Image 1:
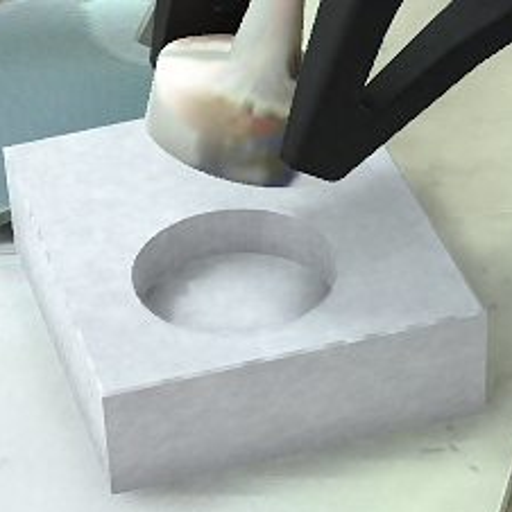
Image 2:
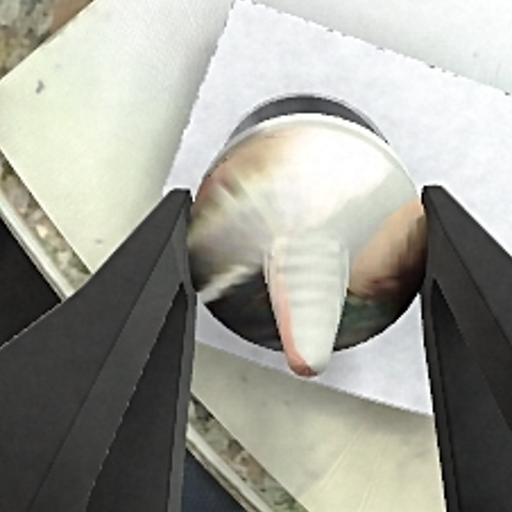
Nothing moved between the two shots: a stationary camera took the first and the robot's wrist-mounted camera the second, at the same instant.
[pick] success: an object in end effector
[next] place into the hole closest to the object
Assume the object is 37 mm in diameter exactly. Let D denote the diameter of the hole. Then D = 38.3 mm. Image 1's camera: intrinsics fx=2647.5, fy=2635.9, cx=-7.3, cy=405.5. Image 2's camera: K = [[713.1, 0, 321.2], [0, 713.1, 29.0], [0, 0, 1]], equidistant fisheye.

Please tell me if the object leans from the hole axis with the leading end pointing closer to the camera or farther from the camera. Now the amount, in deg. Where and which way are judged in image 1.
closer, 10°

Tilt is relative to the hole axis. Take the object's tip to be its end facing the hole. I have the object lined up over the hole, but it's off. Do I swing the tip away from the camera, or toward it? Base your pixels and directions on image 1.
Away from the camera.

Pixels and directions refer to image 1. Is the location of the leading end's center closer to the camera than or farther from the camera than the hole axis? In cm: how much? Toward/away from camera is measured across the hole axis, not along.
farther, 0.23 cm

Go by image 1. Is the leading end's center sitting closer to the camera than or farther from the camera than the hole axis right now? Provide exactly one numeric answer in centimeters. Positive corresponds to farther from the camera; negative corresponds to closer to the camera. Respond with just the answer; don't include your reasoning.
0.23

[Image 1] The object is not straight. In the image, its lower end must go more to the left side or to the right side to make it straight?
right
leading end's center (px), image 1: (244, 143)
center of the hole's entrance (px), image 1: (234, 269)
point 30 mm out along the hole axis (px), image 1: (226, 137)
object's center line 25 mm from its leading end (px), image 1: (275, 16)
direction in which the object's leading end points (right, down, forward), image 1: [-0.17, 0.84, 0.51]
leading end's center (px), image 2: (307, 219)
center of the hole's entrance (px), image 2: (304, 186)
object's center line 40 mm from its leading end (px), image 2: (308, 357)
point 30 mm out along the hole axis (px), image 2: (306, 197)
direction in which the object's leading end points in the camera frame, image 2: [-0.02, -0.15, 0.99]
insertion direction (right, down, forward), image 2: [-0.04, 0.16, 0.99]
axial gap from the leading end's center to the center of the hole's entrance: 2.70 cm
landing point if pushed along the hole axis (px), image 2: (304, 205)
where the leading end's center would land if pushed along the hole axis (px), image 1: (251, 261)
